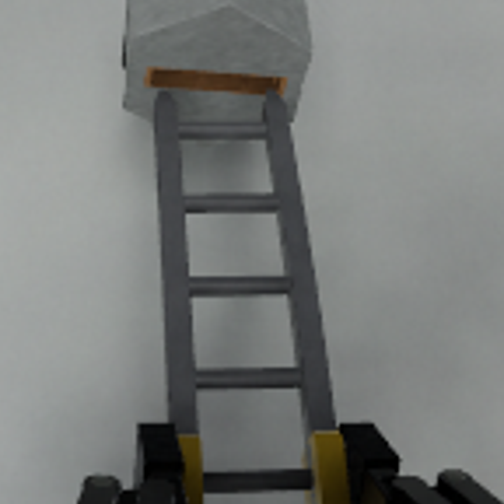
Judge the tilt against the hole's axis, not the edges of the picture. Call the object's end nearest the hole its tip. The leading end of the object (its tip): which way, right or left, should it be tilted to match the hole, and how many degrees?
Right, 3°

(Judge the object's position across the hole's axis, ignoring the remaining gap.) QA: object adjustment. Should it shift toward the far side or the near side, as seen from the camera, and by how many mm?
Far side, 4 mm
